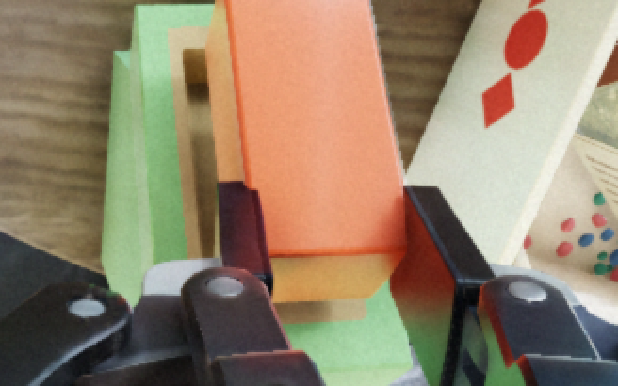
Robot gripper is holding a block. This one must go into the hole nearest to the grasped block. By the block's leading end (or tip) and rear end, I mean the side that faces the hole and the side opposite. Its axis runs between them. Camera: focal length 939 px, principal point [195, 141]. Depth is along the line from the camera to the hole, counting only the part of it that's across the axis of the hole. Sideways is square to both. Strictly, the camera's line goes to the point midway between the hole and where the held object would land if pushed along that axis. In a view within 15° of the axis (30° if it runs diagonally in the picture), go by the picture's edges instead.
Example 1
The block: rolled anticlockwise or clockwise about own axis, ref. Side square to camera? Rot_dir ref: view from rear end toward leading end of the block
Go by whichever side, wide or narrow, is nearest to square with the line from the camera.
anticlockwise
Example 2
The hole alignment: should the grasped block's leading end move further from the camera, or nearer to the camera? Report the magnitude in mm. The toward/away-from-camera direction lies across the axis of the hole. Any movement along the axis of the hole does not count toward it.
2 mm further
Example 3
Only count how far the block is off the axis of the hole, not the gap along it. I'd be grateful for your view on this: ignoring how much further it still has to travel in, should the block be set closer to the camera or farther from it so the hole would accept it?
farther
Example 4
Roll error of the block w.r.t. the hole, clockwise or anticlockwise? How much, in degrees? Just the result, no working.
0°
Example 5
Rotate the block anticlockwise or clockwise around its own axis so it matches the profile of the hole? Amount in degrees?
0°
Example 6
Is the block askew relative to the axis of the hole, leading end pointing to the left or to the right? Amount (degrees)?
1° left
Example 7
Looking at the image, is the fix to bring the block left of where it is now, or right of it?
The fix is to bring it left.
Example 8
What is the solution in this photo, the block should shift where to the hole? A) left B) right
A
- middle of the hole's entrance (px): [261, 164]
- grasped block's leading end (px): [283, 166]
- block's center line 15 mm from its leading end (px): [300, 135]
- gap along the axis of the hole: 7 mm
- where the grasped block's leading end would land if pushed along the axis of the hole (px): [277, 179]
